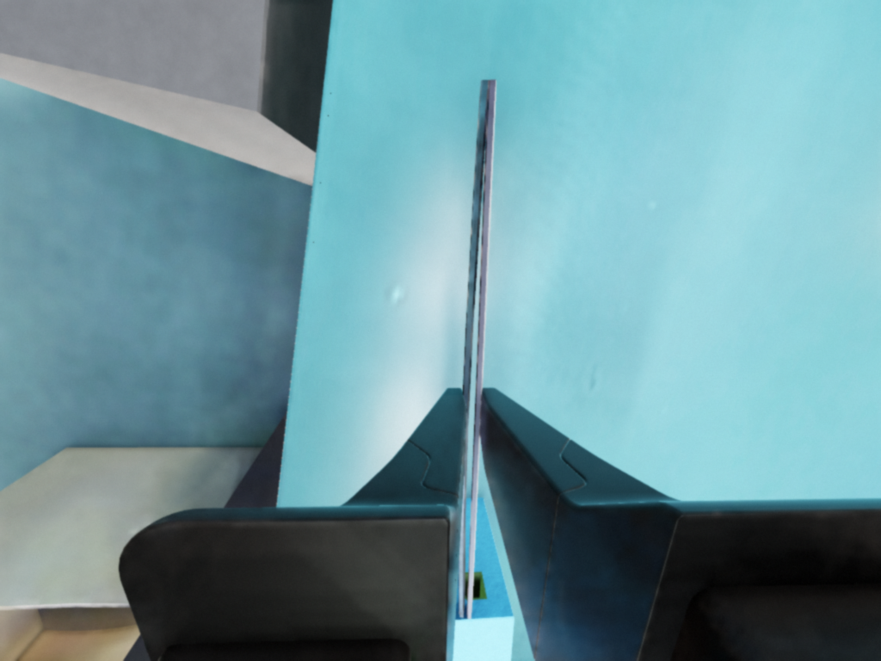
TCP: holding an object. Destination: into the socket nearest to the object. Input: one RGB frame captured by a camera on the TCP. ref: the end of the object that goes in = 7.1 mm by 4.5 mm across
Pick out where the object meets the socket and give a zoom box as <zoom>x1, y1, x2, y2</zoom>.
<zoom>390, 511, 540, 661</zoom>
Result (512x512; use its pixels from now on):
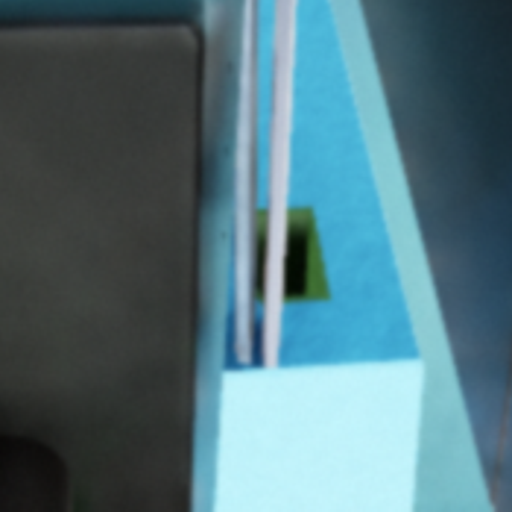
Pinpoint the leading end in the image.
[257, 338]
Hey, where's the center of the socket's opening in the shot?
[284, 253]
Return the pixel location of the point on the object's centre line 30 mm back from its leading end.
[268, 103]
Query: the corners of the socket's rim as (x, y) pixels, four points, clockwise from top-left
[245, 215], [309, 212], [325, 294], [256, 298]
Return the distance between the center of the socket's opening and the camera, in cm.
16.7 cm
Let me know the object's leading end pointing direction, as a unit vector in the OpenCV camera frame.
[-0.01, 0.94, 0.33]
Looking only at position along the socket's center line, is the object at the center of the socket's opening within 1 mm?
Yes
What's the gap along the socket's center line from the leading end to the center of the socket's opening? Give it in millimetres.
0.4 mm
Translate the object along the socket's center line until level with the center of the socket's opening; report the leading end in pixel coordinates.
[257, 341]
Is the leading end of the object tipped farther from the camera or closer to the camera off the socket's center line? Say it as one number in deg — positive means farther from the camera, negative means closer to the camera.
+3.9
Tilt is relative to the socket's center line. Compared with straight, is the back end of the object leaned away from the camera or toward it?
Toward the camera
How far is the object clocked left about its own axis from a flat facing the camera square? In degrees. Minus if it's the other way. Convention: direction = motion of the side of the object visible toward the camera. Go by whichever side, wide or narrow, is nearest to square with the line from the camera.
+3.3
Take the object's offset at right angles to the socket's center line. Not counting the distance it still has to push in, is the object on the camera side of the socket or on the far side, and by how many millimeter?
On the camera side, 10.0 mm.
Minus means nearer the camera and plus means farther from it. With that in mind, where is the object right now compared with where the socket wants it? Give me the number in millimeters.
-10.0 mm
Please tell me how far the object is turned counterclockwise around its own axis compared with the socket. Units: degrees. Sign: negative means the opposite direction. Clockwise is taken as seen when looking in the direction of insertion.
-13.2
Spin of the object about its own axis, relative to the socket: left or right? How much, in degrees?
Left, 13.2°
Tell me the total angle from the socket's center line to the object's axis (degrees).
3.9°
